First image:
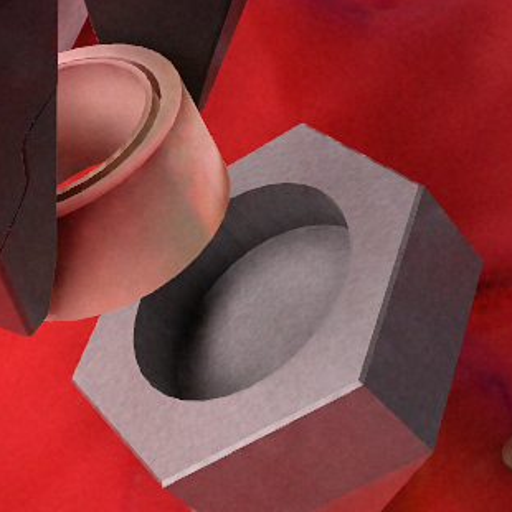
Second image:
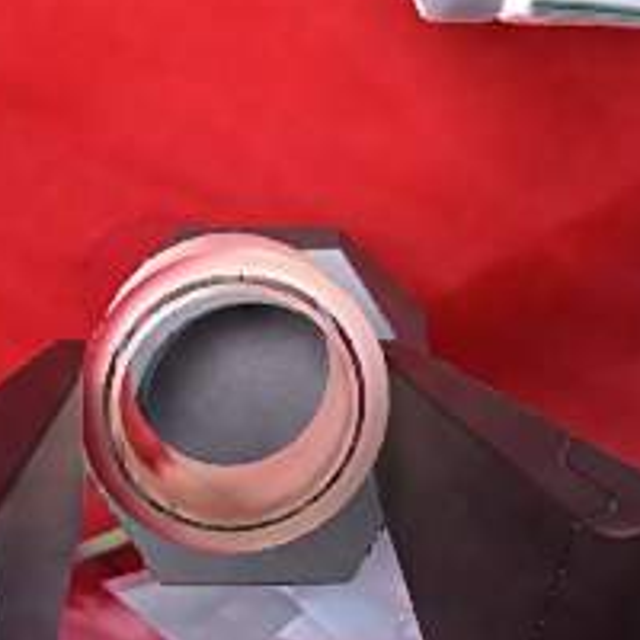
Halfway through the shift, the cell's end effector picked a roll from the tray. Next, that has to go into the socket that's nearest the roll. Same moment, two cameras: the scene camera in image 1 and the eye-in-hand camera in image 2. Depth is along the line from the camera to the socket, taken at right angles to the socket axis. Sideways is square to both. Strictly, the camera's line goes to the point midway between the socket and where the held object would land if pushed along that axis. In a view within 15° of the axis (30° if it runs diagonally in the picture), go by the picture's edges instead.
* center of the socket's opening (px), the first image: (237, 286)
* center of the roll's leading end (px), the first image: (107, 223)
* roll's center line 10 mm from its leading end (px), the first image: (75, 173)
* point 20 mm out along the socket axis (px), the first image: (152, 205)
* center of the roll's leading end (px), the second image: (230, 369)
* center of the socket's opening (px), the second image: (249, 422)
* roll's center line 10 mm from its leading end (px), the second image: (233, 389)
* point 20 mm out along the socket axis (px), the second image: (239, 440)
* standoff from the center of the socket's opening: 18.4 mm
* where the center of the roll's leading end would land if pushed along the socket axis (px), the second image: (241, 362)
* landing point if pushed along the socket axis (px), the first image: (187, 293)

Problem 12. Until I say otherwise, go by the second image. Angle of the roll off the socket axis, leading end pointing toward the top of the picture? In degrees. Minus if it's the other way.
+12

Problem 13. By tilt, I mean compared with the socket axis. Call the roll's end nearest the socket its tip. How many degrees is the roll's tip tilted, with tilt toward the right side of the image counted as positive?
-8°

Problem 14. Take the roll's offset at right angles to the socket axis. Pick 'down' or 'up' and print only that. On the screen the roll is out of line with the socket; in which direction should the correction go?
down

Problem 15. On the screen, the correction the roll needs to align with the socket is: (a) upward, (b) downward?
(b) downward

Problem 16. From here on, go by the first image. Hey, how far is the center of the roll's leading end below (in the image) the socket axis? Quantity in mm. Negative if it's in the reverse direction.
+5.8

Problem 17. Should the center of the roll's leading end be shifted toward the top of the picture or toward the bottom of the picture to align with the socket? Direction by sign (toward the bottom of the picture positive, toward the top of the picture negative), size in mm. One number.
-5.8

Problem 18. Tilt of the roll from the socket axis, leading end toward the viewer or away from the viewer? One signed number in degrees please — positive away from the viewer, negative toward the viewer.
+6

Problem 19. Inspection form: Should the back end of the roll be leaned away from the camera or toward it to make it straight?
The back end should be leaned 6° away from the camera.
